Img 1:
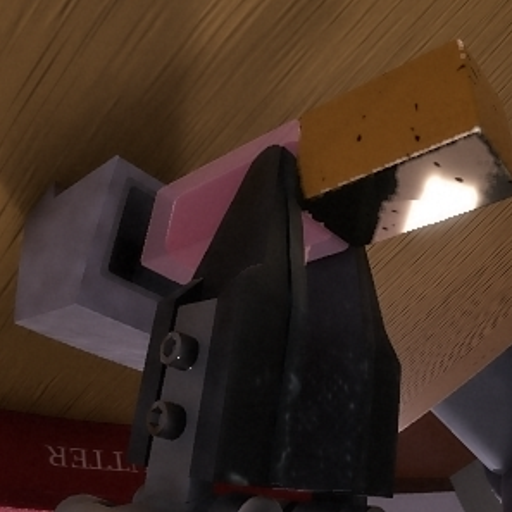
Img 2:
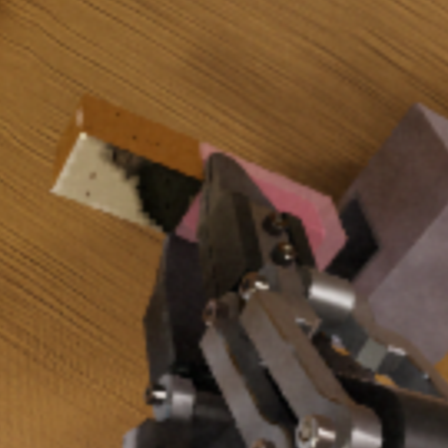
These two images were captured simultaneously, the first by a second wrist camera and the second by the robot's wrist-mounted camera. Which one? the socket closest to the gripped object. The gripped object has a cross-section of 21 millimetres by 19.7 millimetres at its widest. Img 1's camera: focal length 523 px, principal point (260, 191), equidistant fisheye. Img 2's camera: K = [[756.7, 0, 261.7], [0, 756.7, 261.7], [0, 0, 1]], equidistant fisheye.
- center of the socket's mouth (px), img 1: (156, 245)
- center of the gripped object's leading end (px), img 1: (178, 242)
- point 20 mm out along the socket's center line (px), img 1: (205, 225)
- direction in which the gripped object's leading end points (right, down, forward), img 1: [-0.73, 0.32, 0.61]
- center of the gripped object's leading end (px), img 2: (321, 241)
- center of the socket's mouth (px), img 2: (344, 249)
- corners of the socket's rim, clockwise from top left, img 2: (355, 196), (379, 248), (332, 304), (313, 250)
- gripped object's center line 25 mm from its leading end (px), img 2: (250, 213)
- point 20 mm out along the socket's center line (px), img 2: (290, 228)
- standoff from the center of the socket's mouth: 9 mm
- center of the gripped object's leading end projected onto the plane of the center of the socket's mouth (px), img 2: (346, 251)
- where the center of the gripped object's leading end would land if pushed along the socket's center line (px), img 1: (156, 250)
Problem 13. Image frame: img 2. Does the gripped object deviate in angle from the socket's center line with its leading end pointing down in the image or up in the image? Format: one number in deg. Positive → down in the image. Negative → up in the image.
0.8
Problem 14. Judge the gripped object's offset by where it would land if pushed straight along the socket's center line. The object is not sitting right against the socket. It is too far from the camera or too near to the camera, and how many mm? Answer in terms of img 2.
Too near to the camera, by 2 mm.
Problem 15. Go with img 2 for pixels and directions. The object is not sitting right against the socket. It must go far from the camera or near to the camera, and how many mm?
Far from the camera, by 2 mm.
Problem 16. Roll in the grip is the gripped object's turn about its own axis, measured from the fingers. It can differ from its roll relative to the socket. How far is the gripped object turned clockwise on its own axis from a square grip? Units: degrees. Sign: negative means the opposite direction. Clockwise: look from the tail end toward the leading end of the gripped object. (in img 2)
-0.3
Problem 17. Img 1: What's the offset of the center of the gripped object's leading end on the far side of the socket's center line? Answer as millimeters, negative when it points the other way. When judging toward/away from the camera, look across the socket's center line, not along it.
-1
